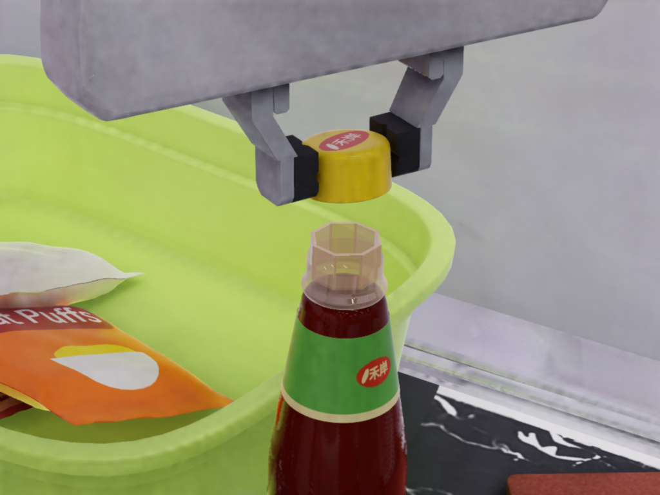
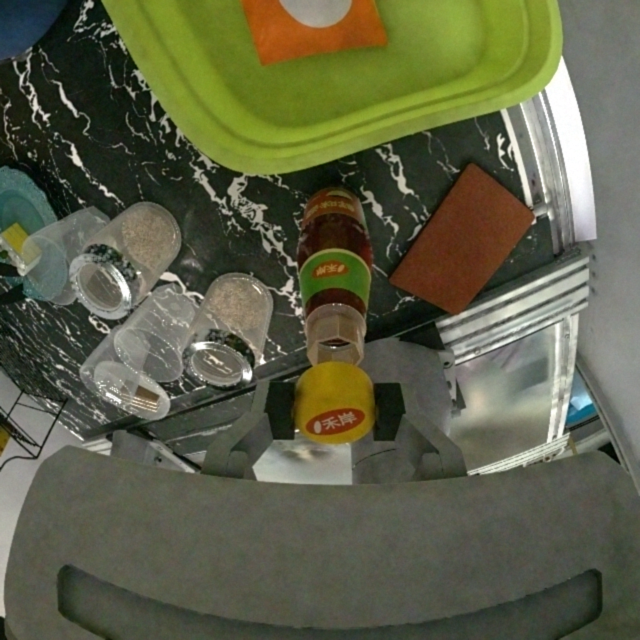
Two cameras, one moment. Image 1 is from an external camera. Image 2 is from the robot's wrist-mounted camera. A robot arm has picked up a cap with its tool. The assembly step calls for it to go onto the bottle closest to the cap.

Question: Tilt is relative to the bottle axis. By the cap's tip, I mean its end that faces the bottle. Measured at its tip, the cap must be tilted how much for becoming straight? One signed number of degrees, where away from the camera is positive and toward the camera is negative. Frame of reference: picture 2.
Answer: -10°
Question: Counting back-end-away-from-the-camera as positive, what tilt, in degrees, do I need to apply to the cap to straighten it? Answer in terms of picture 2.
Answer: 10 degrees
